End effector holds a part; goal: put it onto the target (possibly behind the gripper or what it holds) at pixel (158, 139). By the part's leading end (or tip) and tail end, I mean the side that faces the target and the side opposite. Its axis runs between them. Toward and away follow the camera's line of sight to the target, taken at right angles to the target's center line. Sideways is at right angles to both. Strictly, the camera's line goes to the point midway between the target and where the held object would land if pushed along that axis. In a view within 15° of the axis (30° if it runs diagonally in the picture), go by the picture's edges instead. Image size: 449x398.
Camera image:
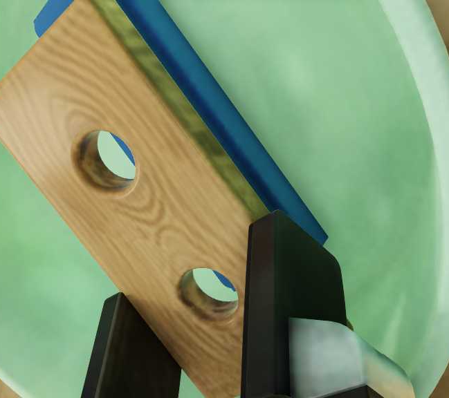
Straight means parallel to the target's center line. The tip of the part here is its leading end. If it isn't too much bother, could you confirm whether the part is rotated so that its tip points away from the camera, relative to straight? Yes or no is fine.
Yes
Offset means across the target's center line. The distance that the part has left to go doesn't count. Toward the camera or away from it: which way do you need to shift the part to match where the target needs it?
Away
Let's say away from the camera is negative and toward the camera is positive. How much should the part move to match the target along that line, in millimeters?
-7.3 mm
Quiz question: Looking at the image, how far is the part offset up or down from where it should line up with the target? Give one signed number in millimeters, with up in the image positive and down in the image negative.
-16.0 mm
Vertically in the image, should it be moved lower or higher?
Higher
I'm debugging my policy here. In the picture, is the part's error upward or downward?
Downward
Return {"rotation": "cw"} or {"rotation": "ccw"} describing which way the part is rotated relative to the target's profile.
{"rotation": "cw"}
